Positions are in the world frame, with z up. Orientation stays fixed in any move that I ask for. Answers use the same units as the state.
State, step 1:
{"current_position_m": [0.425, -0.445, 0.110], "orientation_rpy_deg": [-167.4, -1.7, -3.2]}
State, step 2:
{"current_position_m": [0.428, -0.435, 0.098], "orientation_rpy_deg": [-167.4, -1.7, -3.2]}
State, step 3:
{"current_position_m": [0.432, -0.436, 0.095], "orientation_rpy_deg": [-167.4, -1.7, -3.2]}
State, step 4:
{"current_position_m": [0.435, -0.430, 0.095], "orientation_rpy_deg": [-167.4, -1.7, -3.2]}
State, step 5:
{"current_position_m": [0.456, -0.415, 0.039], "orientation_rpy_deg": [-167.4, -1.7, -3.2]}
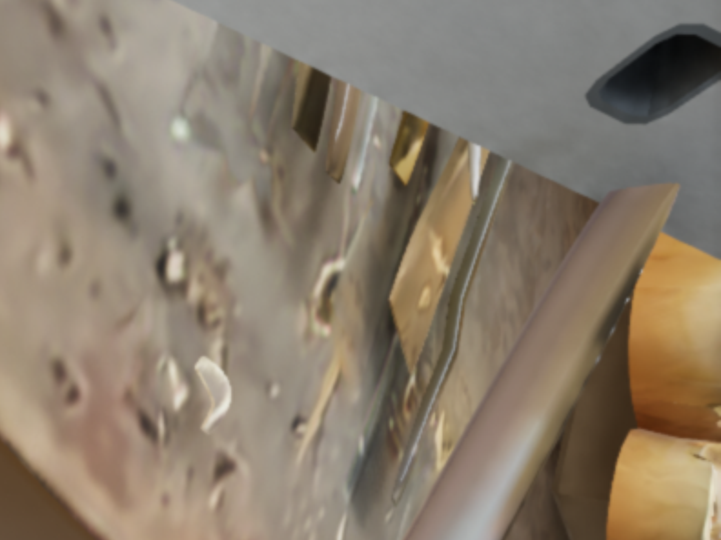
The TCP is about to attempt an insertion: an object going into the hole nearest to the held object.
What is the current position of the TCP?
[0.456, -0.415, 0.039]

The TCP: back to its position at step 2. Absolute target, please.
[0.428, -0.435, 0.098]
